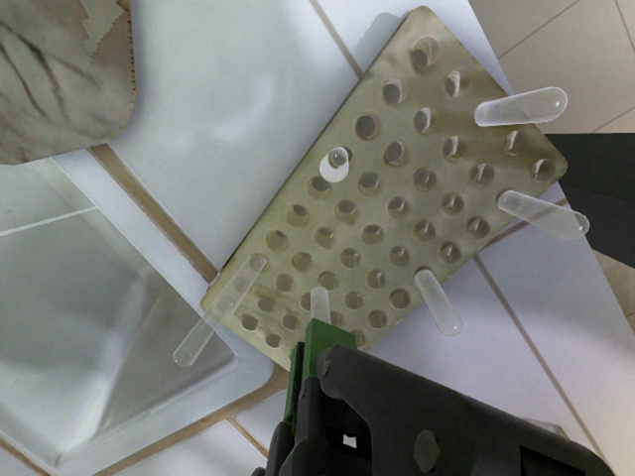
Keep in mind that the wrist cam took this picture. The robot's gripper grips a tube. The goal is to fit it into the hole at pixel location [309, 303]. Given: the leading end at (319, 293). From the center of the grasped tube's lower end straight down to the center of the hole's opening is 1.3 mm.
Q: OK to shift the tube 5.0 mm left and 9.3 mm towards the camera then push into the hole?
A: Not yet. That move goes the wrong way. Swing the tube's tail end 7 deg left, pivoting on its leading end. Move the tube 5.0 mm left and 9.3 mm away from the camera. Then slide it straight in.

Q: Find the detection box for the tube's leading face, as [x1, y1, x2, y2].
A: [310, 286, 327, 301]

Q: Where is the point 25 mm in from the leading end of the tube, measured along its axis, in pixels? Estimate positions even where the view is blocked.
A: (320, 316)

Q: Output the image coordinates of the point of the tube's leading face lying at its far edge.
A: (317, 301)

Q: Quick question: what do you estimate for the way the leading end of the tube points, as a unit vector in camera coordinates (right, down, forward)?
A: [-0.03, -0.35, 0.94]

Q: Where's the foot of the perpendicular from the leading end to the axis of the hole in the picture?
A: (309, 304)

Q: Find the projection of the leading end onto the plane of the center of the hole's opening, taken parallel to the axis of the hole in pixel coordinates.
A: (319, 292)
